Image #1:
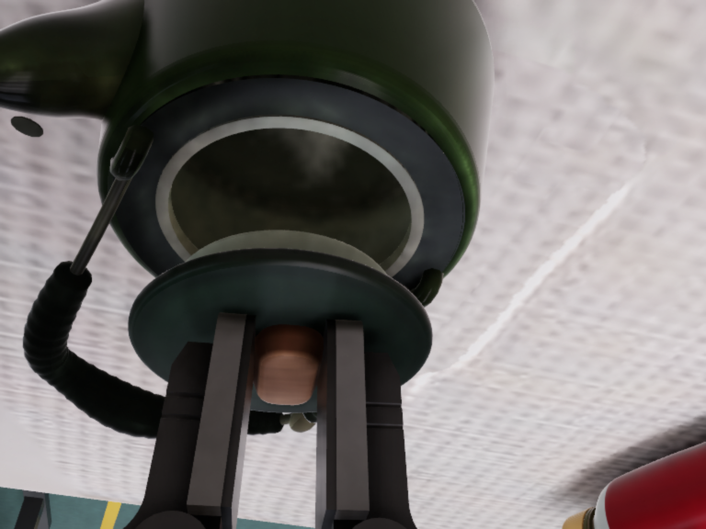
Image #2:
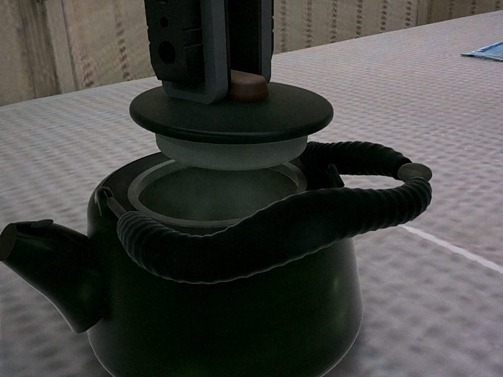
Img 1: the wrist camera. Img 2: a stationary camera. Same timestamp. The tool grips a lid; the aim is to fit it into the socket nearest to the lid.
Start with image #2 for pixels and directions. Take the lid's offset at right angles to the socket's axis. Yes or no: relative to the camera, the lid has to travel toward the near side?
No

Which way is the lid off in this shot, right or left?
It's off to the right.

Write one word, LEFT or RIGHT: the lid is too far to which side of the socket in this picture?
RIGHT

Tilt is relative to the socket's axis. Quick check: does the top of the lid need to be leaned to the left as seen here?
Yes.

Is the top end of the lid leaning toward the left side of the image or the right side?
Right side

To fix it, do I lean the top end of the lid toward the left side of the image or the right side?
Left side
